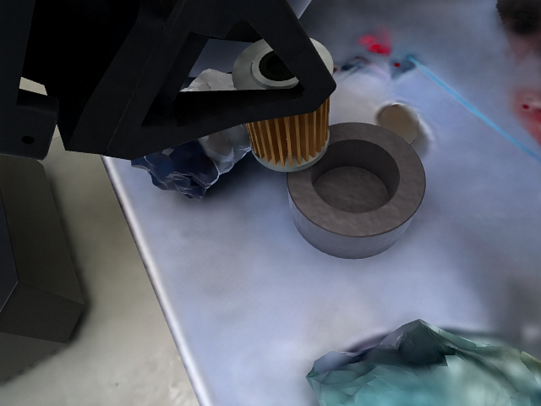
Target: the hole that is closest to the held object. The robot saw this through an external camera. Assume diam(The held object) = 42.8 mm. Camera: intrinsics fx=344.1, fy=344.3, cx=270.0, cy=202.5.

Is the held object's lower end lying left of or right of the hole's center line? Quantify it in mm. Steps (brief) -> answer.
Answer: Leading end at (289, 138), hole at (354, 173)
Gap along the axis ≈ 2.2 mm
Pushed straight in, it lands at (289, 141)
Its miss has a component of 65.9 px left
Scale that way ≈ 1.91 px/mm
Offset = 65.9 / 1.91 = 34.5 mm
Answer: left, 34.5 mm
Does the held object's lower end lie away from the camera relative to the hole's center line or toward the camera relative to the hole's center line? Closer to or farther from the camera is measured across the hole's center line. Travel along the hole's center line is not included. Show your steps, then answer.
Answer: Leading end at (289, 138), hole at (354, 173)
Gap along the axis ≈ 2.2 mm
Pushed straight in, it lands at (289, 141)
Its miss has a component of 31.9 px away from the camera
Scale that way ≈ 1.56 px/mm
Offset = 31.9 / 1.56 = 20.4 mm
Answer: away
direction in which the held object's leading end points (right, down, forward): [0.11, 0.46, 0.88]
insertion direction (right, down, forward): [0.11, 0.47, 0.88]
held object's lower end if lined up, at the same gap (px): (354, 171)
